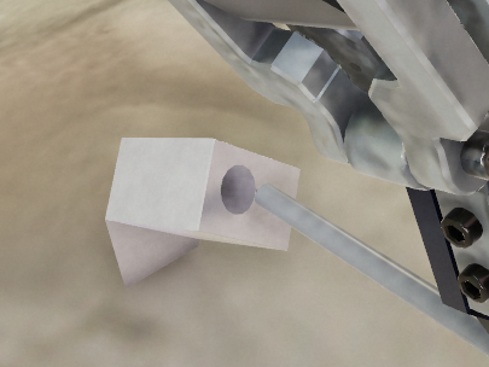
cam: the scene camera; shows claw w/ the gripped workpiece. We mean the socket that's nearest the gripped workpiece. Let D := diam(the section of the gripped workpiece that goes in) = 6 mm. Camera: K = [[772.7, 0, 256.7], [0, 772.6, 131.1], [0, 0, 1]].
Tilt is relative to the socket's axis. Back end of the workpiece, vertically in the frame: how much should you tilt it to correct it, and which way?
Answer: 22°, up
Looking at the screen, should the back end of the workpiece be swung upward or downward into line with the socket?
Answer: upward
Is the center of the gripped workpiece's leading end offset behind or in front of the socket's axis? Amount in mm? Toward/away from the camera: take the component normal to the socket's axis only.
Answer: 5.2 mm behind
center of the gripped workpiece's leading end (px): (260, 192)
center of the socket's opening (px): (238, 189)
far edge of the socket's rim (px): (255, 190)
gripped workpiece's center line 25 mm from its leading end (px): (337, 241)
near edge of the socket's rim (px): (220, 188)
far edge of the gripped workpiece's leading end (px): (268, 192)
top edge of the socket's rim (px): (240, 164)
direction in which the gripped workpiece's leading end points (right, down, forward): [-0.67, -0.38, 0.63]
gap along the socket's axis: 2.3 mm
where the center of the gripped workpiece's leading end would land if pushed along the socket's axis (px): (253, 191)
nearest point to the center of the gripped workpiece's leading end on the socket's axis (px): (245, 190)
